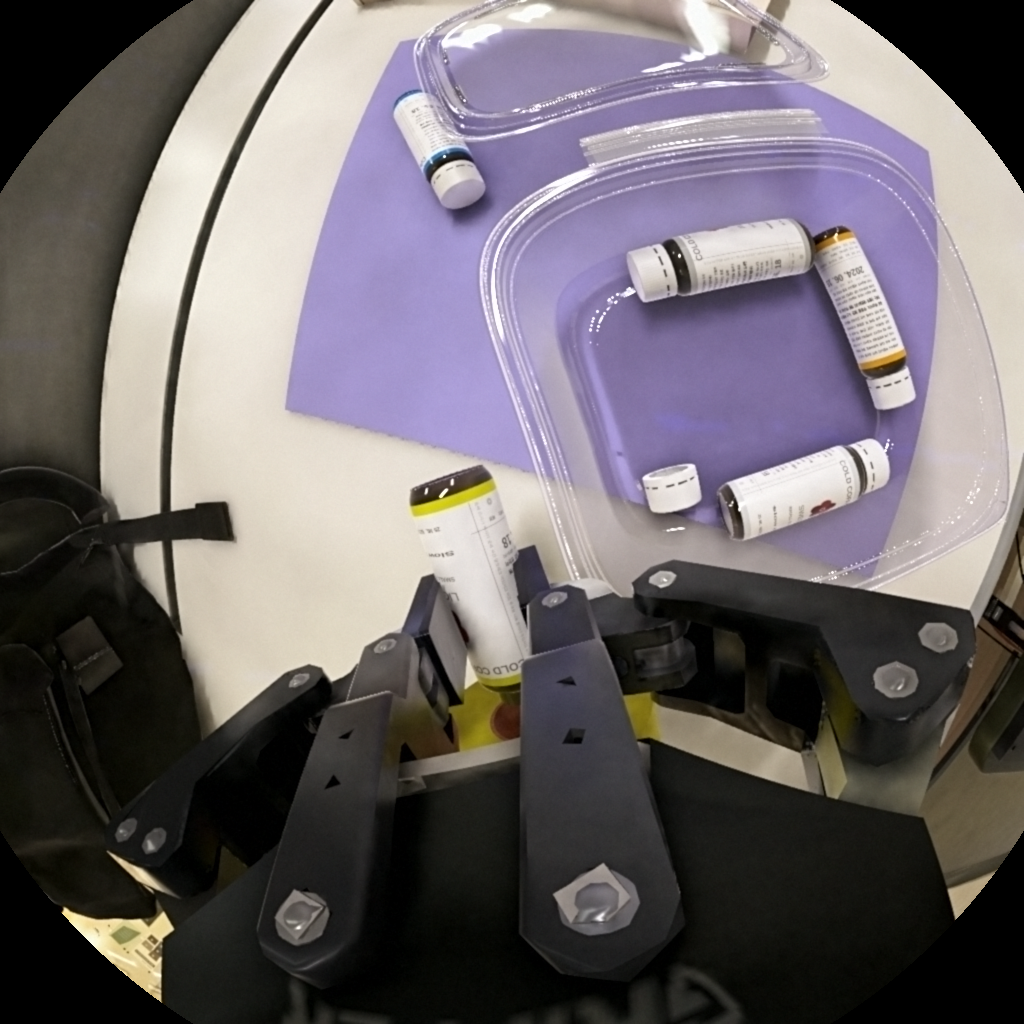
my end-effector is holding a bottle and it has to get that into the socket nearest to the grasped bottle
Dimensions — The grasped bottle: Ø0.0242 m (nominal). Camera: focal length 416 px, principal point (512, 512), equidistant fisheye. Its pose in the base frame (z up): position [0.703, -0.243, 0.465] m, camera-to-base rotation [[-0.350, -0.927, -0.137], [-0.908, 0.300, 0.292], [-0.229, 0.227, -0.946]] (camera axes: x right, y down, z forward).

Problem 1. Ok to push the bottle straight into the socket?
Yes. It's lined up and straight, so push it straight in.
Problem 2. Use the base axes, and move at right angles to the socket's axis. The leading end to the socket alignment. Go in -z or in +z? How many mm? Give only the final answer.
0.9 mm -z
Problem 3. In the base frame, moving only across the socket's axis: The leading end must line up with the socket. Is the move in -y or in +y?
-y
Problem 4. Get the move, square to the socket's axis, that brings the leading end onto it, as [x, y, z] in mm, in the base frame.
[-0.1, -1.6, -0.9]
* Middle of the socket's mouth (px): (536, 710)
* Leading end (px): (523, 689)
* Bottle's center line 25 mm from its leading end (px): (498, 623)
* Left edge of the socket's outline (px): (493, 724)
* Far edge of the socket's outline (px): (528, 688)
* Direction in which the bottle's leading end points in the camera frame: [0.30, 0.94, 0.18]
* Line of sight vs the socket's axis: 54 degrees
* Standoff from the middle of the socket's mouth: 10.0 mm
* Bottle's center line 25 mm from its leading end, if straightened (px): (498, 622)
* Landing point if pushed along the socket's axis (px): (531, 712)
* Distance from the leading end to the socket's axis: 1.8 mm
